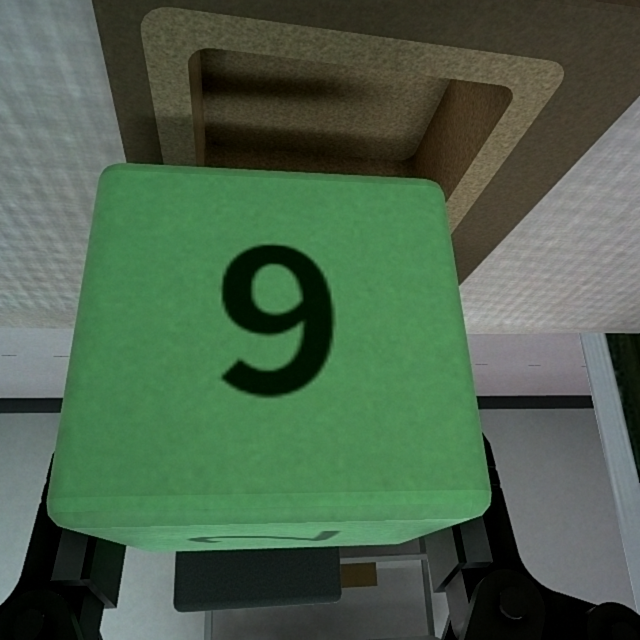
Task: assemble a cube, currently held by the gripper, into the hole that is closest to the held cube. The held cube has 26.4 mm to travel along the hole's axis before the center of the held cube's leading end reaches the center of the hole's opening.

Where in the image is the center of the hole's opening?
[333, 169]
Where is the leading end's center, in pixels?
[276, 252]
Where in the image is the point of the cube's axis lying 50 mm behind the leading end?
[276, 440]
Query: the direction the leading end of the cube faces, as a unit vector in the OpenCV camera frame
[-0.04, -0.91, 0.42]
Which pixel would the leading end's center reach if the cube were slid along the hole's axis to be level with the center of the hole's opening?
[274, 169]
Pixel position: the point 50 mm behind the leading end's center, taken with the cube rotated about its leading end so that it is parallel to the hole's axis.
[279, 443]
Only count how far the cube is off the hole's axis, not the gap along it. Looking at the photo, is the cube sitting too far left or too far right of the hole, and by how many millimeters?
Too far left, 16.7 mm
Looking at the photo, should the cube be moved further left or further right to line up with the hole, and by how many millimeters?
Further right, 16.7 mm
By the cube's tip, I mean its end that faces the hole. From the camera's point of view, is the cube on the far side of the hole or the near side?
The near side
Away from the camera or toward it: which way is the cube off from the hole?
toward
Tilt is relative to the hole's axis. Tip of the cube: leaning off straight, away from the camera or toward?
Away
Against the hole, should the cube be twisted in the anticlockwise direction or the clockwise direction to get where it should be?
clockwise
